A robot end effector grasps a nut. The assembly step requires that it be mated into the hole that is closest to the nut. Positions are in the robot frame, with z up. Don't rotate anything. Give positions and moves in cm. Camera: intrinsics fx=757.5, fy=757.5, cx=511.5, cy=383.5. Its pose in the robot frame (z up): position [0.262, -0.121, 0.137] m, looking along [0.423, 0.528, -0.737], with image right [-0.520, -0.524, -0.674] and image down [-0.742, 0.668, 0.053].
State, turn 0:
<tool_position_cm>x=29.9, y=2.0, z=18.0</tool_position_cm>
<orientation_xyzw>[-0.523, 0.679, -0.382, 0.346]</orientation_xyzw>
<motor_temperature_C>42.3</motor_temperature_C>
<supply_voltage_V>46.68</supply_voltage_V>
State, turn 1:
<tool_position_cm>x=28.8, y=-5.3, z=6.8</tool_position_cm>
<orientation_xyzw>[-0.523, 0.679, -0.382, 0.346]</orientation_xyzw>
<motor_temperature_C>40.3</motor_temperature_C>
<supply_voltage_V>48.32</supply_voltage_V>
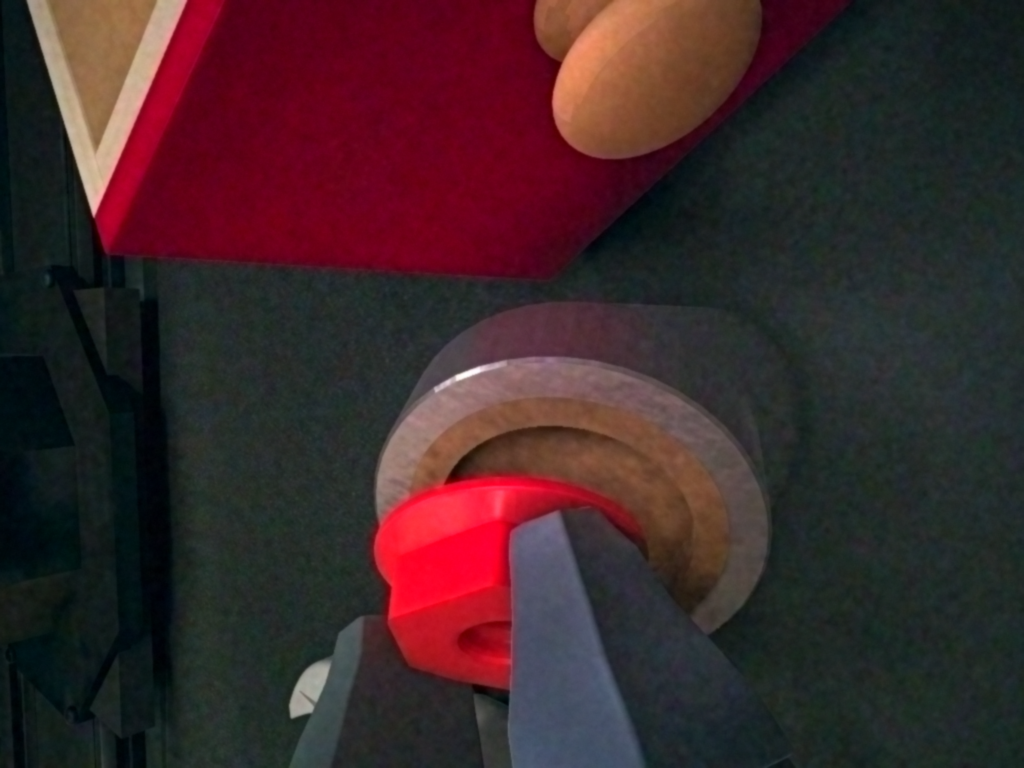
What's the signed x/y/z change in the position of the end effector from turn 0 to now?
x=-1.1, y=-7.3, z=-11.2

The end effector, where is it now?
x=28.8, y=-5.3, z=6.8

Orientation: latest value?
[-0.523, 0.679, -0.382, 0.346]

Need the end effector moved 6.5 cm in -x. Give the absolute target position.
x=22.3, y=-5.3, z=6.8

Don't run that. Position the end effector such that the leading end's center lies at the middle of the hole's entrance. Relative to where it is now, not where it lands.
x=0.3, y=0.6, z=-1.9
